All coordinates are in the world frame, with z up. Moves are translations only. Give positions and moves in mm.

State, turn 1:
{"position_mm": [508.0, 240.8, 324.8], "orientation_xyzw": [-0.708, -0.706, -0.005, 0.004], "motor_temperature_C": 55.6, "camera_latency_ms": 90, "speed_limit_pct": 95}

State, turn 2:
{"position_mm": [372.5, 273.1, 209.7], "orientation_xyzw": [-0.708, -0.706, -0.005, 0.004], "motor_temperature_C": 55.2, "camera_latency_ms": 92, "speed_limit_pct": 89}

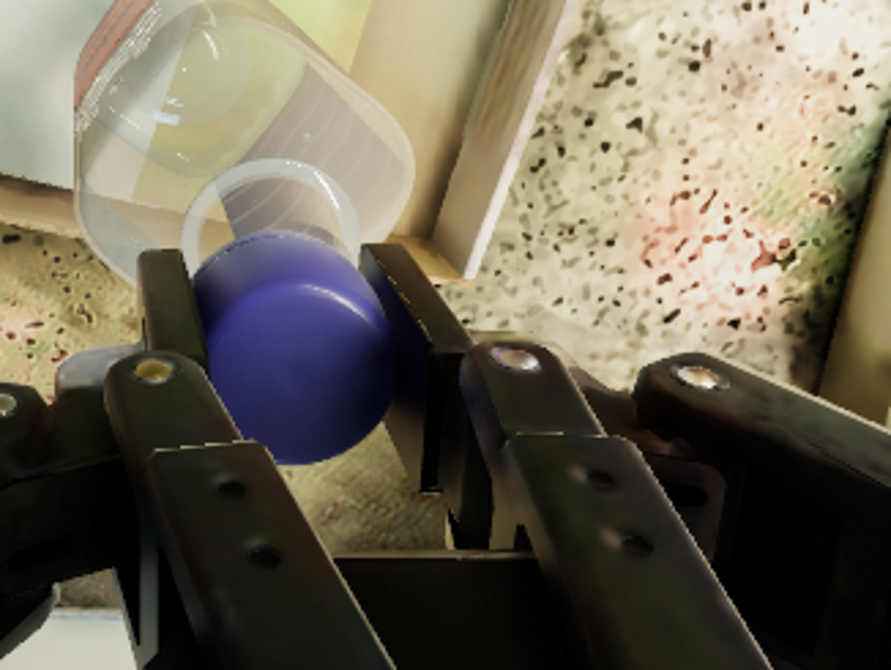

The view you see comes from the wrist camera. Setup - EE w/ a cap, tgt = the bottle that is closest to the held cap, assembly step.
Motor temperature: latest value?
55.2 C
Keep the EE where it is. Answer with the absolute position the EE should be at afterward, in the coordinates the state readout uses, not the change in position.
[372.5, 273.1, 209.7]
